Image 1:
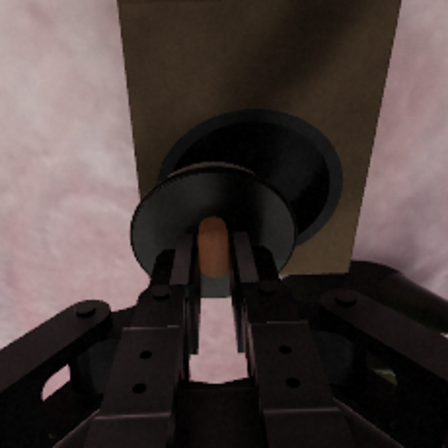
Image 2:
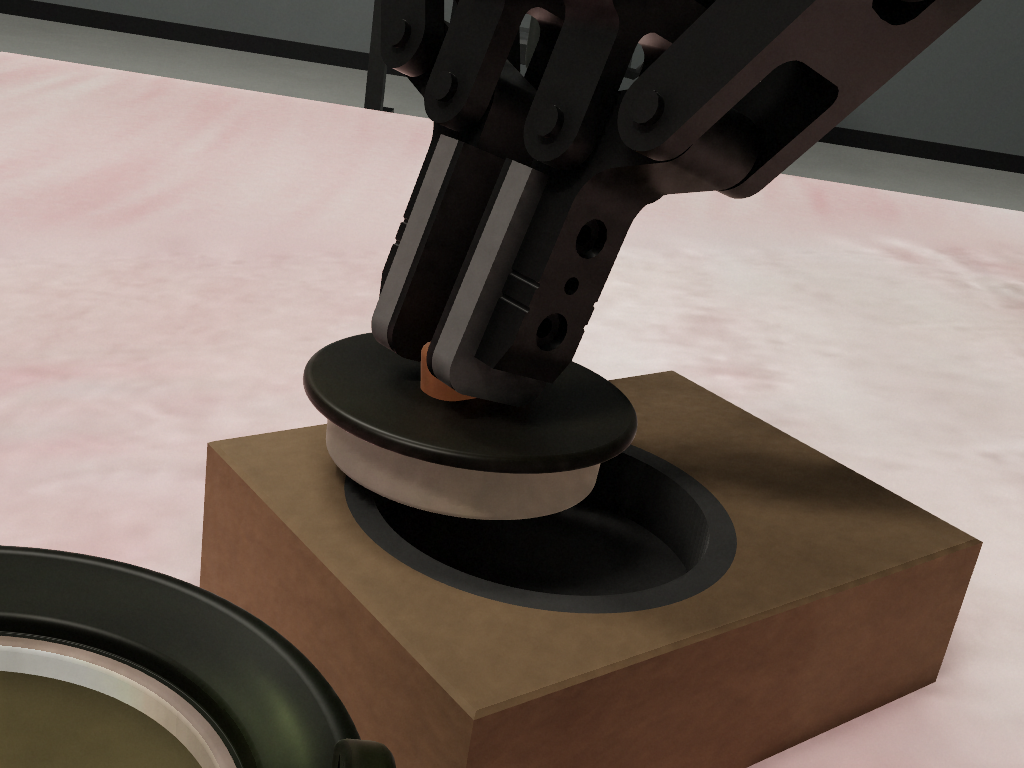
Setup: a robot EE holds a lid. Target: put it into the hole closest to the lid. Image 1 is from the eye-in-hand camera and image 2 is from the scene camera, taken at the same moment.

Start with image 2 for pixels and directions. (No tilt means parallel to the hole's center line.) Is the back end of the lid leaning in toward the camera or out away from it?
away
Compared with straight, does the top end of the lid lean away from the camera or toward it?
away
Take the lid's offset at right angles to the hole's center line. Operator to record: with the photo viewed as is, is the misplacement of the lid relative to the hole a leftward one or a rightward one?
Leftward
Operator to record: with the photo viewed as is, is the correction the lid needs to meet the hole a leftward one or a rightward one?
Rightward
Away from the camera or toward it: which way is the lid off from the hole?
away
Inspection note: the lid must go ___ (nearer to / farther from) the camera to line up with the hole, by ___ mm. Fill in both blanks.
Nearer to, 5.5 mm
